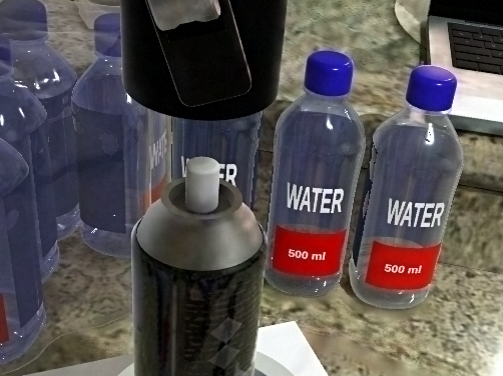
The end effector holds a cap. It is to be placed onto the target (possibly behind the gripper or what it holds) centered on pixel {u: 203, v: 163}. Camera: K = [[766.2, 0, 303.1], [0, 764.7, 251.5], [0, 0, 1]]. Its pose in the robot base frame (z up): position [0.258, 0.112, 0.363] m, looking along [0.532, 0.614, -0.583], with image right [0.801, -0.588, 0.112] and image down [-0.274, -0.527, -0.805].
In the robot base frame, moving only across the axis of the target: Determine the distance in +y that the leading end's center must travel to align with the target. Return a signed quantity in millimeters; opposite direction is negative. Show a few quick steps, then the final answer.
Move right ≈ 1.7 mm, along [0.86, -0.52, 0.00]
Move away from the camera ≈ -0.7 mm, along [0.52, 0.86, 0.00]
y: 1.7 × -0.52 + -0.7 × 0.86 = -1.5 mm
Final answer: -1.5
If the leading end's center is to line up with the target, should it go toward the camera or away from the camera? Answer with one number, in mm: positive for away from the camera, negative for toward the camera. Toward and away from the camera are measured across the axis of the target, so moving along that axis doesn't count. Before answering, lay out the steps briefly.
Leading end at [201, 83], target at [203, 163]
Gap along the axis ≈ 30.0 mm
Pushed straight on, it lands at [198, 162]
Its miss has a component of 1.0 px away from the camera
Scale that way ≈ 1.4 px/mm
Offset = 1.0 / 1.4 = 0.7 mm
Final answer: -0.7
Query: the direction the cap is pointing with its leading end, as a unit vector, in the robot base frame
[0.01, 0.03, -1.00]
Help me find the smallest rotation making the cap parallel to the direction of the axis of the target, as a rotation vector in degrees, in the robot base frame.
[-2, 1, 0]
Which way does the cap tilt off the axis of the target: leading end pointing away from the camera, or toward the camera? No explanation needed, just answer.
away
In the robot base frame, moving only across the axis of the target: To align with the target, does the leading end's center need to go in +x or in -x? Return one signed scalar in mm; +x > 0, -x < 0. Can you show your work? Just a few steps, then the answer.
Move right ≈ 1.7 mm, along [0.86, -0.52, 0.00]
Move away from the camera ≈ -0.7 mm, along [0.52, 0.86, 0.00]
x: 1.7 × 0.86 + -0.7 × 0.52 = 1.1 mm
Final answer: +1.1
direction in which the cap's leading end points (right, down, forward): [-0.12, 0.78, 0.61]
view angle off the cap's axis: 64°
